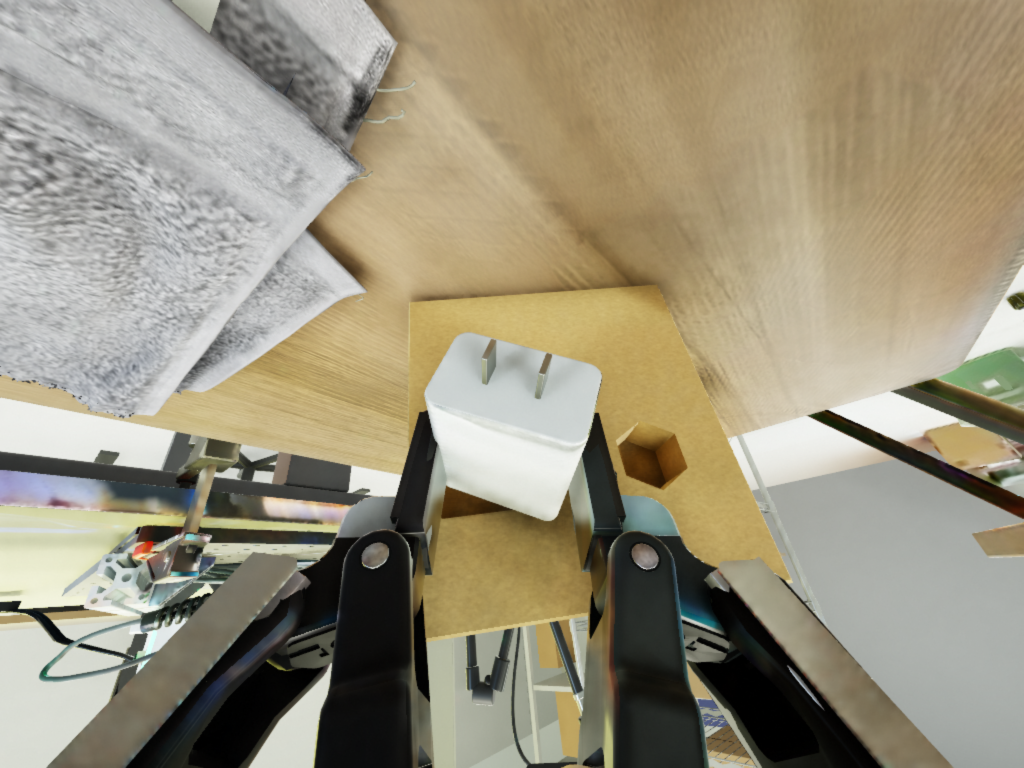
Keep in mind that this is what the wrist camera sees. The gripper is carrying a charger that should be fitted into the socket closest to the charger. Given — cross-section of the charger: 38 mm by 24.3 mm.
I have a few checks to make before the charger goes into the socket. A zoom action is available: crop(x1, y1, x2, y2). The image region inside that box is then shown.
crop(390, 340, 640, 590)
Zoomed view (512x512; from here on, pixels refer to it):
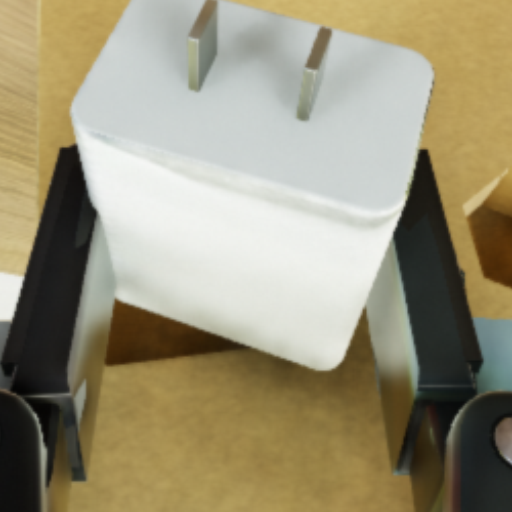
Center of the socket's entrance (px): x=206, y=272
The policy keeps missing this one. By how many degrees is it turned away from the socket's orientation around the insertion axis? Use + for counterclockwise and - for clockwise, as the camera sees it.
-27°
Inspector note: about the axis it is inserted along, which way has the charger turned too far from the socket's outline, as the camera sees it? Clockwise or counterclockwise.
clockwise
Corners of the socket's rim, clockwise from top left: x=83, y=212, x=309, y=187, x=337, y=336, x=87, y=369
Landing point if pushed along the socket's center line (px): x=241, y=275
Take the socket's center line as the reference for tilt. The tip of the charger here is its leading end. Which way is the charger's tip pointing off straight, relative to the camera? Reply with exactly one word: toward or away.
toward
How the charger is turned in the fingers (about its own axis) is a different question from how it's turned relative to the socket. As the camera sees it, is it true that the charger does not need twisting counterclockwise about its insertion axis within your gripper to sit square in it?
No
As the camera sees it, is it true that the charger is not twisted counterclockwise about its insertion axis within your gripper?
Yes
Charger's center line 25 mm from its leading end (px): x=246, y=189
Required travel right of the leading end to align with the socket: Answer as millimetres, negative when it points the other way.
-6
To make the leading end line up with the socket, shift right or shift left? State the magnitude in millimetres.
6 mm left
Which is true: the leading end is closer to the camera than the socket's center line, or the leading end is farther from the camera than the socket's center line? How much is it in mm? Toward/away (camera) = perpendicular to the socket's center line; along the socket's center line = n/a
0 mm
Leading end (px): x=242, y=267
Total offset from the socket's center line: 6 mm
